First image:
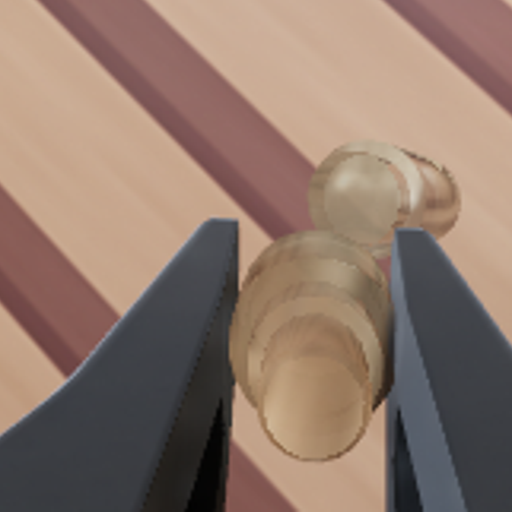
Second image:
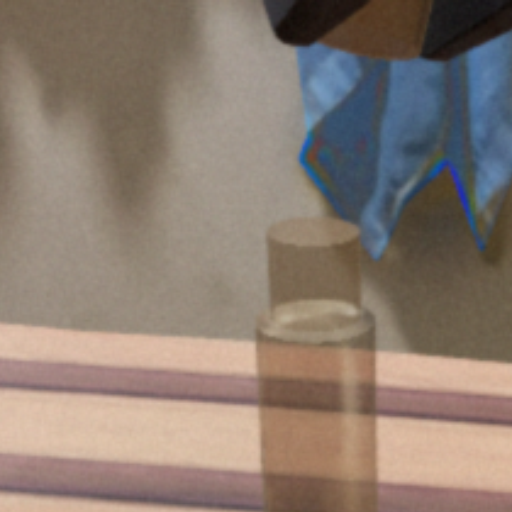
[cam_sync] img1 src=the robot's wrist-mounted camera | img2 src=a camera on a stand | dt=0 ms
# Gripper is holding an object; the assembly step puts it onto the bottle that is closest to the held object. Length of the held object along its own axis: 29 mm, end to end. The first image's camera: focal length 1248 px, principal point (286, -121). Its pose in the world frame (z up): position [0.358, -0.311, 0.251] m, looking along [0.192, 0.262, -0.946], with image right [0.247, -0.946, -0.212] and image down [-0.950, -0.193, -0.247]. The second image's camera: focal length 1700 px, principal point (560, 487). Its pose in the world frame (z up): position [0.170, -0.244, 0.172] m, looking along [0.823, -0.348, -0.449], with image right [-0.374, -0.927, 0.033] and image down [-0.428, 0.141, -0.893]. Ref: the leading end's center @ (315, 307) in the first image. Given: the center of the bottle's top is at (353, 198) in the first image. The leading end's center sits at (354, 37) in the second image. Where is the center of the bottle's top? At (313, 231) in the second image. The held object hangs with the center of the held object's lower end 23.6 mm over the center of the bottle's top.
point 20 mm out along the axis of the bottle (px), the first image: (319, 198)
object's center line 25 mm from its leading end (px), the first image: (313, 389)
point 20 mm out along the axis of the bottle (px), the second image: (307, 54)
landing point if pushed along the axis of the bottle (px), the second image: (358, 254)
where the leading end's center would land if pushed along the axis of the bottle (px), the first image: (356, 290)

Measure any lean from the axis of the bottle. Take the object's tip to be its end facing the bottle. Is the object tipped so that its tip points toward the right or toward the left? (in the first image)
Its tip points toward the left.

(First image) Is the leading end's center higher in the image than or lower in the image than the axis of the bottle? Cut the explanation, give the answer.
lower

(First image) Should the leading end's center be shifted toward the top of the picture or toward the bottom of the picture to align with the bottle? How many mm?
up, 9.7 mm

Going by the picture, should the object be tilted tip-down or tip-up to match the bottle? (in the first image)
tip-down

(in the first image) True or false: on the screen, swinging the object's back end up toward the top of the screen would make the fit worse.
False

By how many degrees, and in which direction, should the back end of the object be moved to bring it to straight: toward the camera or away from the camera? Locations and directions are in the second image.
2°, away from the camera

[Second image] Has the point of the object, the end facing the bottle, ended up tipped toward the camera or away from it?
Away from it

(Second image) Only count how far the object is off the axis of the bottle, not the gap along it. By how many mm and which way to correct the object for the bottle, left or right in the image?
5.0 mm left
